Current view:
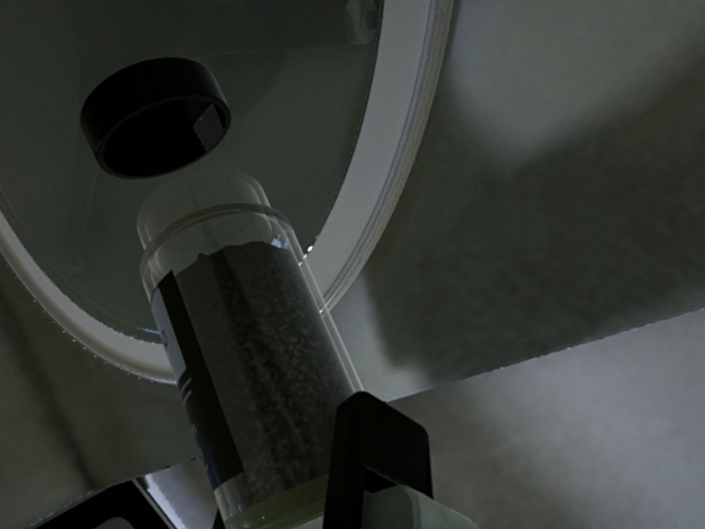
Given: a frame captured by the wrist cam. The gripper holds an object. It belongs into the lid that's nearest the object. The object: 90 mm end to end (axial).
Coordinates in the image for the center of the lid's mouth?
(166, 141)
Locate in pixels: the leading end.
(203, 216)
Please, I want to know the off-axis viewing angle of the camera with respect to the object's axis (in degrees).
54
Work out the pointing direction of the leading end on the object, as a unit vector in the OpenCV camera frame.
[-0.38, -0.89, 0.25]
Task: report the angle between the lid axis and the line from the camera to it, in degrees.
63
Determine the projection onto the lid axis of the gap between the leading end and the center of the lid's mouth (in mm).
31.7
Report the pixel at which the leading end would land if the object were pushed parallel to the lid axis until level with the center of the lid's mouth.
(155, 113)
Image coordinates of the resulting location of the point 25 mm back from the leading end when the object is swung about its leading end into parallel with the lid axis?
(240, 296)
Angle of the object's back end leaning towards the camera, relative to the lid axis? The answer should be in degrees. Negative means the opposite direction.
18
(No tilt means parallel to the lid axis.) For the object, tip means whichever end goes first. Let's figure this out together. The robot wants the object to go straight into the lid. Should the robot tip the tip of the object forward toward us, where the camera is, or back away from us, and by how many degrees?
Forward toward us, 18 degrees.
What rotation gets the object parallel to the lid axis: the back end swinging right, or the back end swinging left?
Right
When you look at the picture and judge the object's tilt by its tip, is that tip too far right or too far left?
The tip is too far right.
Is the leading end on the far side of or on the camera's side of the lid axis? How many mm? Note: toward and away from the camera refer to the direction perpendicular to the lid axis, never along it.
16.6 mm to the camera's side
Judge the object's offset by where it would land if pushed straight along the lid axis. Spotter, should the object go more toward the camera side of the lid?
No
